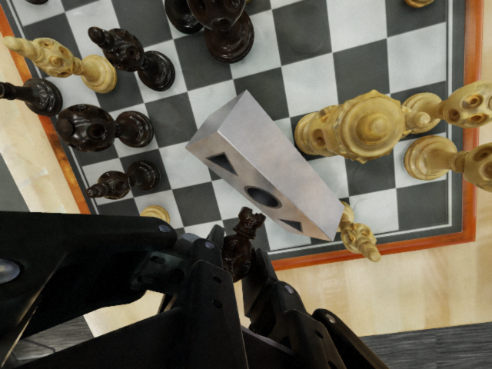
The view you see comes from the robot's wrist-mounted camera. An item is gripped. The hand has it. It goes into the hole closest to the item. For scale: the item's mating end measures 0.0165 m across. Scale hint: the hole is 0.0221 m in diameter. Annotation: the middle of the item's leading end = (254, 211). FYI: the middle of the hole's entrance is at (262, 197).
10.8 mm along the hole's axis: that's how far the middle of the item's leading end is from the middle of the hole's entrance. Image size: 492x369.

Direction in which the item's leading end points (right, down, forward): [0.42, -0.89, 0.18]
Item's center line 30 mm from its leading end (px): (233, 257)
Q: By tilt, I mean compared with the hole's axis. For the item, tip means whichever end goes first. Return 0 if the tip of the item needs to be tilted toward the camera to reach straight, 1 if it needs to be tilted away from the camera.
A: 1
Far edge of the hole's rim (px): (259, 202)
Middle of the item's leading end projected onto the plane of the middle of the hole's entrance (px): (262, 196)
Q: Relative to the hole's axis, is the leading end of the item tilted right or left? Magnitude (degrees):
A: Left, 3 degrees
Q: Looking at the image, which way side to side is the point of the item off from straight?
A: Left
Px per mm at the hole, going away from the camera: 0.5
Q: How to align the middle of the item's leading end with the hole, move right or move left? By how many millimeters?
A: Right, 0.5 mm
